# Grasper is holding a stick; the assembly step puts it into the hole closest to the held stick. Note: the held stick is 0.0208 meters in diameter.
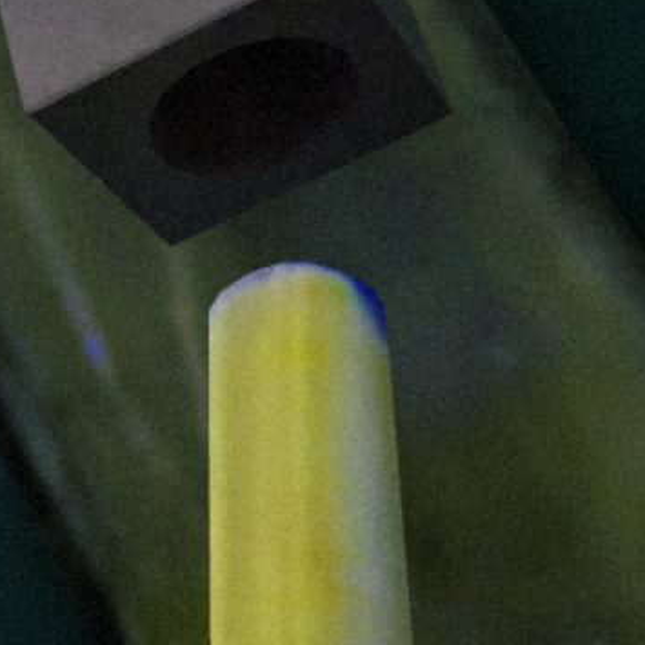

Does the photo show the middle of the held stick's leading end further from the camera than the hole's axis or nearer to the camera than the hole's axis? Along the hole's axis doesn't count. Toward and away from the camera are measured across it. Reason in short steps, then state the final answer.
Leading end at [296, 299], hole at [256, 110]
Gap along the axis ≈ 18.5 mm
Pushed straight in, it lands at [256, 177]
Its miss has a component of 63.7 px further from the camera
Scale that way ≈ 4.54 px/mm
Offset = 63.7 / 4.54 = 14.0 mm
So: further
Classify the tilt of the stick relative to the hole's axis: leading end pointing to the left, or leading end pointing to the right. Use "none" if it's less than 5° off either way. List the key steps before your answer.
Leading end at [296, 299]
30 mm back along its center line: [305, 517]
If it were straight, that would be at [368, 524]
The difference has a component of 57.5 px to the left
At about 9.04 px/mm, that's 57.5 / 9.04 = 6.4 mm
Its rear end leans asin(6.4 / 30) = 12° that way, so its leading end points to the right
So: right
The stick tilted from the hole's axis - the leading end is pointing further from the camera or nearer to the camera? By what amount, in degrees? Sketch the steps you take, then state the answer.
If it were straight, the stick would be seen about 61° from end-on
It's seen about 53° from end-on
Its rear end leans 61 - 53 = 8° nearer to the camera, so its leading end points further from the camera
So: further, 8°
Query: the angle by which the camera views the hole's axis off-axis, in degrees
55°
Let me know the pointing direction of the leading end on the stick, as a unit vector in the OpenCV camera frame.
[0.06, -0.74, 0.67]
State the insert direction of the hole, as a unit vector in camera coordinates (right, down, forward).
[-0.19, -0.78, 0.60]
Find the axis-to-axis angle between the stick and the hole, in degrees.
15°
